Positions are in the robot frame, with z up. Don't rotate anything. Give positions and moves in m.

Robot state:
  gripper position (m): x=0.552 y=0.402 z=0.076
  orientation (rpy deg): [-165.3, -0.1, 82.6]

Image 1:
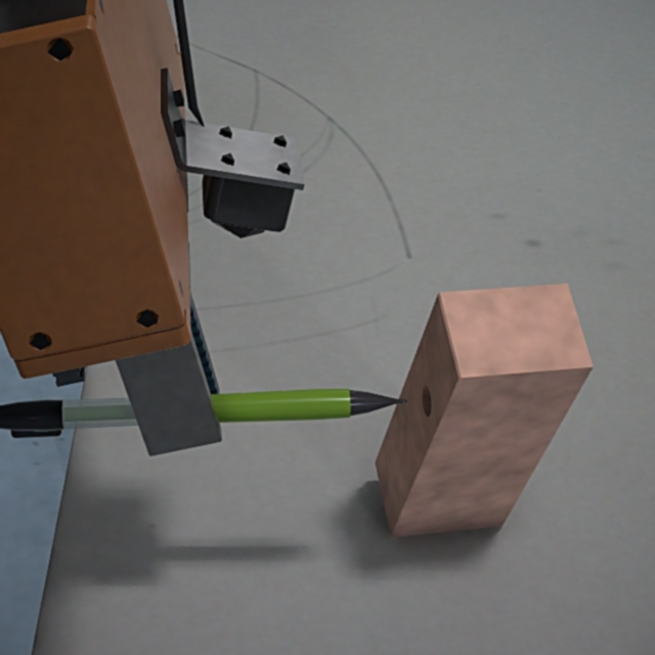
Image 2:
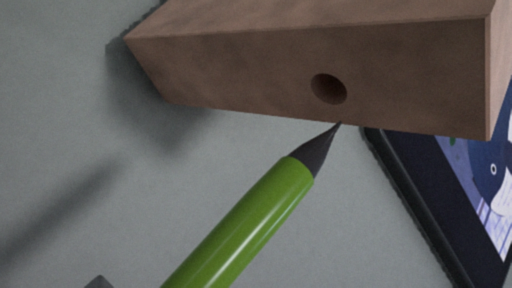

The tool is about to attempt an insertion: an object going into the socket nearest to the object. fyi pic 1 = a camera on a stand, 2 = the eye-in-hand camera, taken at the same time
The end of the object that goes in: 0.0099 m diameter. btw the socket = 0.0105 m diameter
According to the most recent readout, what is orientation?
[-165.3, -0.1, 82.6]

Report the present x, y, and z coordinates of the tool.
x=0.552 y=0.402 z=0.076
